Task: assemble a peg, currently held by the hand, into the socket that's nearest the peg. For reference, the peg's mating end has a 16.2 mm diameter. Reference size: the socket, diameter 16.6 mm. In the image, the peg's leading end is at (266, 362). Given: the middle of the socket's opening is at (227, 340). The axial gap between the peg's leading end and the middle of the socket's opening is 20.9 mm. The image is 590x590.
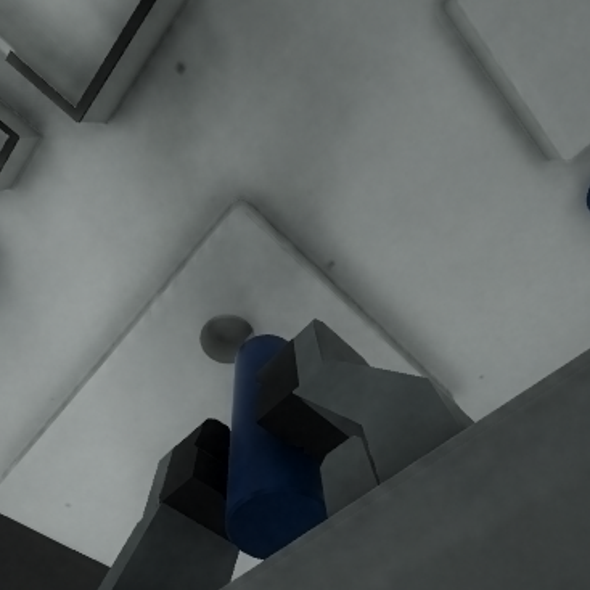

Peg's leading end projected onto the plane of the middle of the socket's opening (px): (264, 326)
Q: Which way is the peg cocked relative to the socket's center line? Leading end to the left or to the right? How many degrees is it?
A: 0 degrees
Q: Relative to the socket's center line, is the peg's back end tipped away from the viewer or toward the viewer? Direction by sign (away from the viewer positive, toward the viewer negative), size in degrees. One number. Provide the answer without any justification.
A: 0
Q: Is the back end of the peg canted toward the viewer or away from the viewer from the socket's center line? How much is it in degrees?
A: 0 degrees
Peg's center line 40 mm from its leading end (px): (275, 480)
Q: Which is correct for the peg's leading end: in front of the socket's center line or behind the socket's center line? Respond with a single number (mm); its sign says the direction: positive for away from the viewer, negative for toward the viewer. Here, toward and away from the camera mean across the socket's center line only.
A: -4.7
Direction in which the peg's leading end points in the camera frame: [-0.01, -0.47, 0.88]
